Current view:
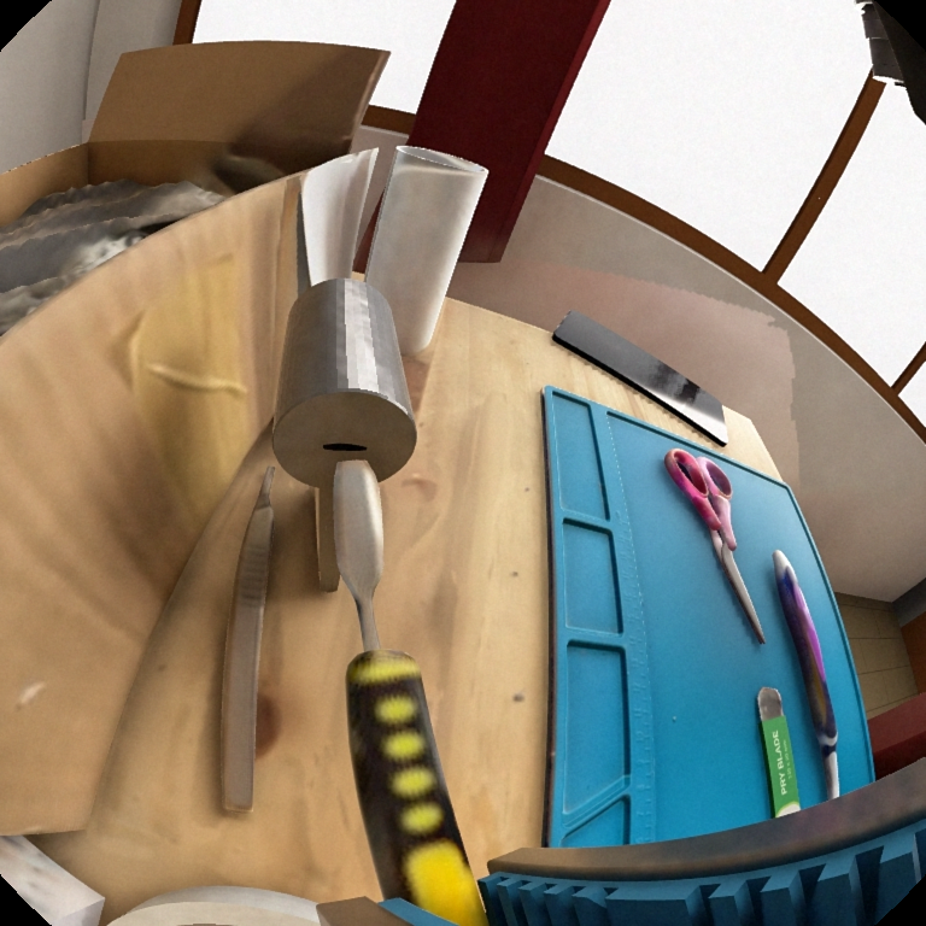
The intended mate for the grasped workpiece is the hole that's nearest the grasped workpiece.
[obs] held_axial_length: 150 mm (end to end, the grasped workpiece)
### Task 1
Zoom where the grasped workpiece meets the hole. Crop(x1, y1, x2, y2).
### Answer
crop(190, 340, 450, 600)
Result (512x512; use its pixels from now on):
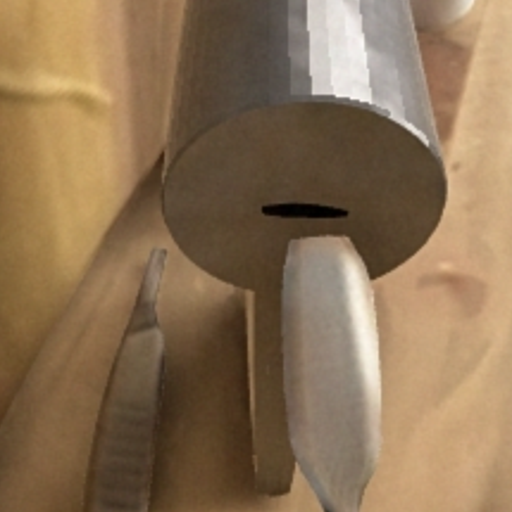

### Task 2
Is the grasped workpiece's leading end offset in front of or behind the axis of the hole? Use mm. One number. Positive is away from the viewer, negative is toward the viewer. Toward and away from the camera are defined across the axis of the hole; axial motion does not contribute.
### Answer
-4.9

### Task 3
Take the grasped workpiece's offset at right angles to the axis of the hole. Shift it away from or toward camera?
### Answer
Away

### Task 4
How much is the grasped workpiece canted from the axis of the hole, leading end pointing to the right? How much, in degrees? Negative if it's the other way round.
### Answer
-1

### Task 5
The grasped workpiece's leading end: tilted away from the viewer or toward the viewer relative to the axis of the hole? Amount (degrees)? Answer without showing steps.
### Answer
3° away

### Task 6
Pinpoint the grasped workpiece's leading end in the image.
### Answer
x=320, y=237

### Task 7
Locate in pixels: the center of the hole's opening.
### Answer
x=305, y=210

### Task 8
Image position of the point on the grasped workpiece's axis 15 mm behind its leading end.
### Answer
x=336, y=374

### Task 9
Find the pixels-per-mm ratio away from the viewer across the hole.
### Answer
6.6

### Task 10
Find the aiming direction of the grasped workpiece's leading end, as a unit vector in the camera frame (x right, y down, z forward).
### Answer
[-0.25, -0.73, 0.64]

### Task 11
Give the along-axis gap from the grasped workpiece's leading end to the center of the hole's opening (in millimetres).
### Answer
8.0

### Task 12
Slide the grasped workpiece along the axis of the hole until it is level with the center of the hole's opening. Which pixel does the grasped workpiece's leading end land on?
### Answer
x=315, y=175
